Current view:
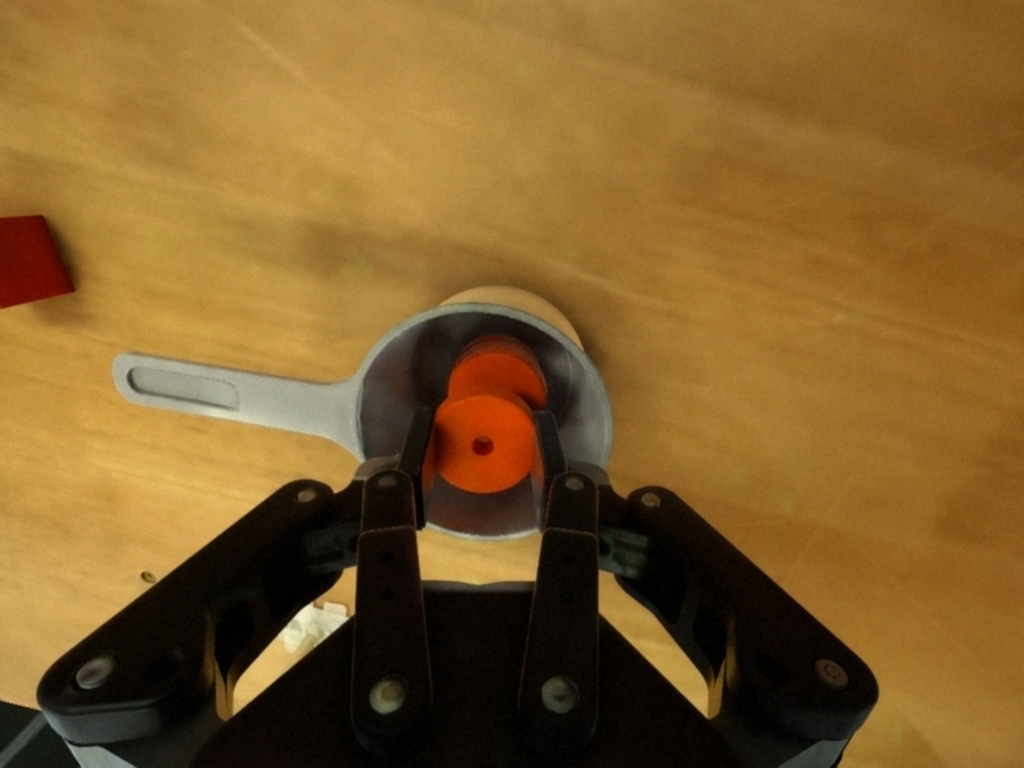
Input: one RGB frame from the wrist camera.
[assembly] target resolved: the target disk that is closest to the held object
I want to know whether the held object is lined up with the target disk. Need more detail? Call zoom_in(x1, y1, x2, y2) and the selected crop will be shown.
zoom_in(340, 340, 570, 570)
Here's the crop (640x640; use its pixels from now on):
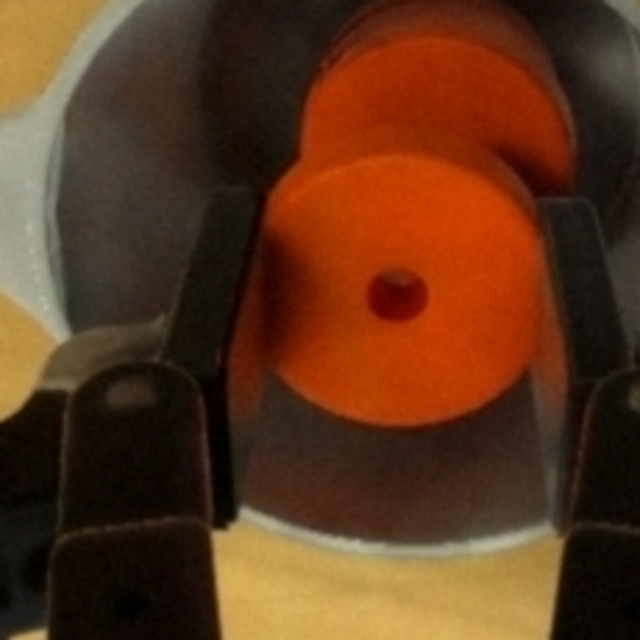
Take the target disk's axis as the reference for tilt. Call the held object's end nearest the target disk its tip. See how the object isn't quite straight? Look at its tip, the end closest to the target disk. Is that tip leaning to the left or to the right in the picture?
Left
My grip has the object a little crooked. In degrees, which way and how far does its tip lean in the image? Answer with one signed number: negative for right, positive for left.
6°
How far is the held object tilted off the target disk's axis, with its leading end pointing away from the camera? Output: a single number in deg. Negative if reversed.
2
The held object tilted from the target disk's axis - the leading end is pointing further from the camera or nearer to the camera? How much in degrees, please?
2° further
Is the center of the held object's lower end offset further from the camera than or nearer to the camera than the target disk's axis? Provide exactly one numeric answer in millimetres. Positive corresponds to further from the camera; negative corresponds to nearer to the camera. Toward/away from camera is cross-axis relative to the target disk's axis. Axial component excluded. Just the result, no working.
6
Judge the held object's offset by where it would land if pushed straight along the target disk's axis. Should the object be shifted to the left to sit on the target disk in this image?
No
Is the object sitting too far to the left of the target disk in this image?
Yes
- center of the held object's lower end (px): (402, 258)
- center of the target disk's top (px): (435, 167)
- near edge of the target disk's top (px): (471, 41)
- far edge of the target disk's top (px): (402, 284)
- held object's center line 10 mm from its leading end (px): (400, 297)
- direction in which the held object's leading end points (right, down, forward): [-0.03, -0.37, 0.93]
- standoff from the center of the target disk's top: 15 mm
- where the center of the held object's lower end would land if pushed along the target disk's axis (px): (417, 206)
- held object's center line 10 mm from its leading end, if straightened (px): (390, 298)
